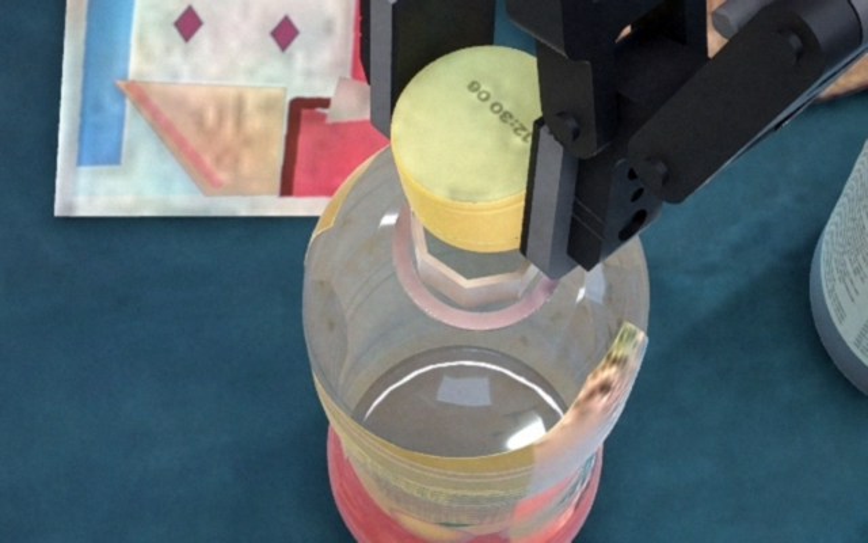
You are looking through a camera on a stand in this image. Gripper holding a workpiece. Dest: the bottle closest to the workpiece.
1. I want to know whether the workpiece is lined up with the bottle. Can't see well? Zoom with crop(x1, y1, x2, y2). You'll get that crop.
crop(270, 0, 630, 360)
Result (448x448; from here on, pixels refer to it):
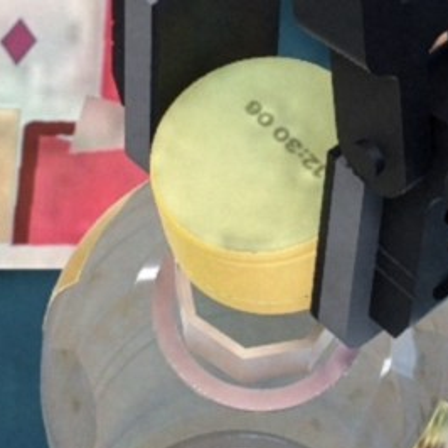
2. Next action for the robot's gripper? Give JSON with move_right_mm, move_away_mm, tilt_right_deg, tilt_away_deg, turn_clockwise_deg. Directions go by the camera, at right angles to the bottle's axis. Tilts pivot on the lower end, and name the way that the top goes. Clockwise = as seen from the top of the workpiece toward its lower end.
{"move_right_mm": -1.6, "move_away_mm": -1.1, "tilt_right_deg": 10, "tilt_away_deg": -10, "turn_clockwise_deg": 0}
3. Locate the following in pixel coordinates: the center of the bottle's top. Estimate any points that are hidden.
(262, 274)
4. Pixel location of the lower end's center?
(279, 214)
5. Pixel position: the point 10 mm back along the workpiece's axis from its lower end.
(269, 178)
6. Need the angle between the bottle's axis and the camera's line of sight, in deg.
17
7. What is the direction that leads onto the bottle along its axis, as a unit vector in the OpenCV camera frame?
[0.00, 0.27, 0.96]
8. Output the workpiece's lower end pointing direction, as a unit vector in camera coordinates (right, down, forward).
[0.15, 0.45, 0.88]
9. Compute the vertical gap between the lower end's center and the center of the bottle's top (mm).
24.2
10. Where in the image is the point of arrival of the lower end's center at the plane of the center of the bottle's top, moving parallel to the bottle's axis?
(274, 267)
